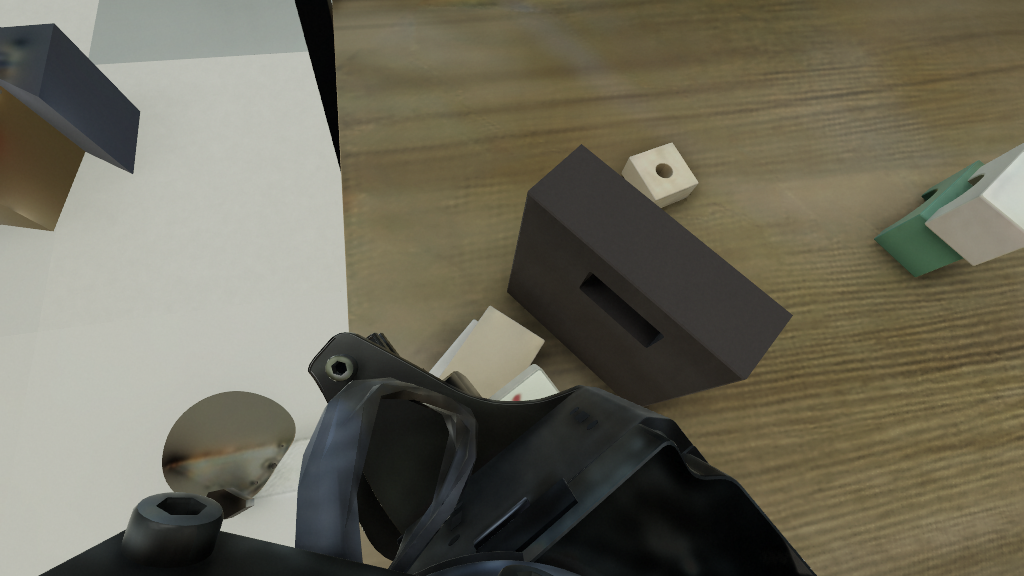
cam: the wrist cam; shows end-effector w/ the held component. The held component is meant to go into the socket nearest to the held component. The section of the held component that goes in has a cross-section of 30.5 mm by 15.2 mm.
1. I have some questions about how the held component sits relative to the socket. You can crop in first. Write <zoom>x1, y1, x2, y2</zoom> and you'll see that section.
<zoom>510, 230, 770, 490</zoom>
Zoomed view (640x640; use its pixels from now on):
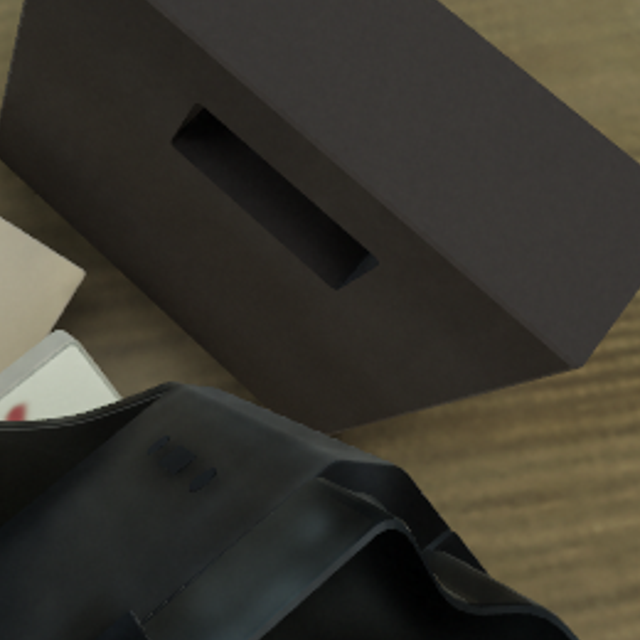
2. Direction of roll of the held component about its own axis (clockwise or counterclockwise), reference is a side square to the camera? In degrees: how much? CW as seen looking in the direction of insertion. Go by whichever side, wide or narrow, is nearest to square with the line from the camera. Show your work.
Across its leading end, its midline runs from (66, 329) to (207, 500)
Square to the camera, that would run from (65, 329) to (212, 505)
So it's rolled about 14° clockwise
=> 14° clockwise
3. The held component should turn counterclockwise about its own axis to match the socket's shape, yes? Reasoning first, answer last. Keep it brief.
Across its leading end, its midline runs from (66, 329) to (207, 500)
Matched to the socket, that would run from (65, 329) to (211, 504)
So it's rolled about 11° clockwise
=> Yes
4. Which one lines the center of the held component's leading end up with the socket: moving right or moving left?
Left
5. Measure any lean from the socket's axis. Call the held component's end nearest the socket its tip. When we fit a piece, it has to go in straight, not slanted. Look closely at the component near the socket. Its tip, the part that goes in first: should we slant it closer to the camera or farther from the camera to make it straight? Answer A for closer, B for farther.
B
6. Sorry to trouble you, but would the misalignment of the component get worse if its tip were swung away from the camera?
No
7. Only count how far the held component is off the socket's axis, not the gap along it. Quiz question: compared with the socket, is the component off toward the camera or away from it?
Away from it
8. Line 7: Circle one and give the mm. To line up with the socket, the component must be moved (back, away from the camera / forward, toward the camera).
Forward, toward the camera, 4.7 mm
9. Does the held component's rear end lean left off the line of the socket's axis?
Yes
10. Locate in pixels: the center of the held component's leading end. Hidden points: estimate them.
(136, 415)
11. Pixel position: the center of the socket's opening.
(268, 199)
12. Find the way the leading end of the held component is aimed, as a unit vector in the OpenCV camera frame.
[0.77, -0.63, 0.10]
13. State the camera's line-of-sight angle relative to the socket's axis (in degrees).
65
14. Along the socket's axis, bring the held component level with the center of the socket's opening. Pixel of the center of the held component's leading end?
(293, 238)
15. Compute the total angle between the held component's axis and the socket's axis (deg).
13
